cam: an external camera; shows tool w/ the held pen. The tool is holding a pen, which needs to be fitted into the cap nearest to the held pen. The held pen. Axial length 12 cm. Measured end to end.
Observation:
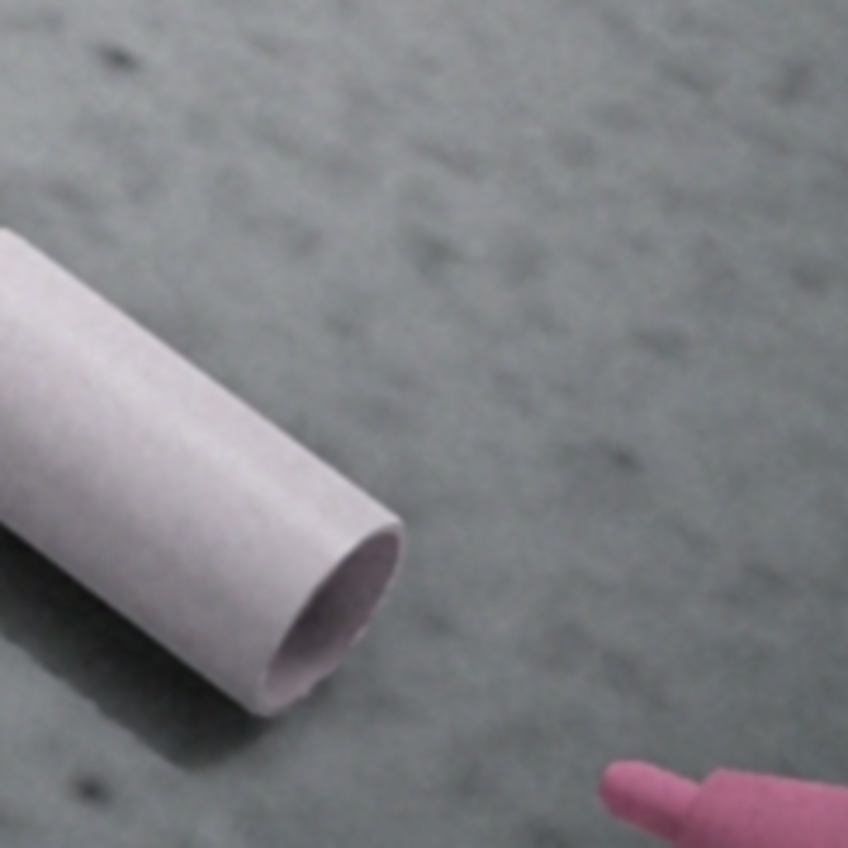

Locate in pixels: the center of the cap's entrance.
(331, 619)

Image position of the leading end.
(607, 781)

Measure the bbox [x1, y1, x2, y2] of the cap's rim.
[262, 532, 398, 707]

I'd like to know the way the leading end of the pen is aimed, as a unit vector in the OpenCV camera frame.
[-0.83, -0.32, 0.44]

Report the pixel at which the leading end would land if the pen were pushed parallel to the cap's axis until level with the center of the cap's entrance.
(331, 575)

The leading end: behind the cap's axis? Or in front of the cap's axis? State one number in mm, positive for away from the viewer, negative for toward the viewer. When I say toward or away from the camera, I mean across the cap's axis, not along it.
-6.2

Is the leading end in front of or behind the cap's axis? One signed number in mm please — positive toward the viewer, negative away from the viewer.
6.2

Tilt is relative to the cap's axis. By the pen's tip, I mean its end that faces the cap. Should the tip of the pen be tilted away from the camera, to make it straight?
No

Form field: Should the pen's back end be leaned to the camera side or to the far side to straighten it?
The back end should be leaned 7° to the far side.

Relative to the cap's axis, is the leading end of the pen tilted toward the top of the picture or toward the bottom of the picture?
down

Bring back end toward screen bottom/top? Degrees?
Toward screen bottom, 13°
